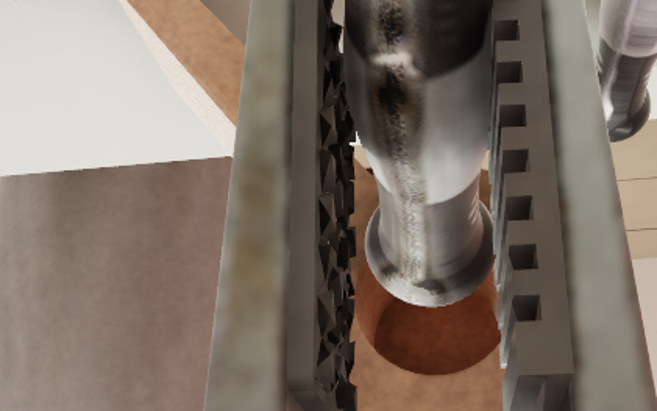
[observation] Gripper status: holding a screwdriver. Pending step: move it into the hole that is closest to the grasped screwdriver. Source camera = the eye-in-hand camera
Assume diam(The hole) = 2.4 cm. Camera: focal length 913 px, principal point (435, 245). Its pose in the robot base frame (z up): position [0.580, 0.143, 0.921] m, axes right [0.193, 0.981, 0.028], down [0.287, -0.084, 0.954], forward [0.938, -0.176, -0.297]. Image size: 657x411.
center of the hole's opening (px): (434, 295)
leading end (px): (431, 248)
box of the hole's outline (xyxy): [354, 219, 514, 375]
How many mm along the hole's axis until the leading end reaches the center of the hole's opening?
Unclear when looking along the axis: probably 0 to 3 mm. A look from the side would help.
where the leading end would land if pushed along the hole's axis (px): (431, 250)
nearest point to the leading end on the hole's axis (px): (434, 293)
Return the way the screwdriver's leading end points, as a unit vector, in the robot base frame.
[0.98, -0.18, 0.07]
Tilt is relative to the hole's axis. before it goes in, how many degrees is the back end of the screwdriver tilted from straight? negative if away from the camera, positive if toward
-3.9°
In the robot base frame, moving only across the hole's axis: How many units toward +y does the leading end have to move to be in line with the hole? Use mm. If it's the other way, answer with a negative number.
+0.2
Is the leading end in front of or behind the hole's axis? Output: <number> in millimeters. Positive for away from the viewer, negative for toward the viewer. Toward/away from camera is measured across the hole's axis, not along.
+7.1
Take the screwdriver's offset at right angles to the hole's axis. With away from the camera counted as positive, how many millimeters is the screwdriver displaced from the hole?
7.1 mm
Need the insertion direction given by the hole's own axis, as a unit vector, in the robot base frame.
[0.98, -0.18, 0.00]
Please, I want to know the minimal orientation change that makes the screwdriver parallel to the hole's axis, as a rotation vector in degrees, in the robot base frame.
[1, 4, 0]
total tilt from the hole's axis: 3.9°
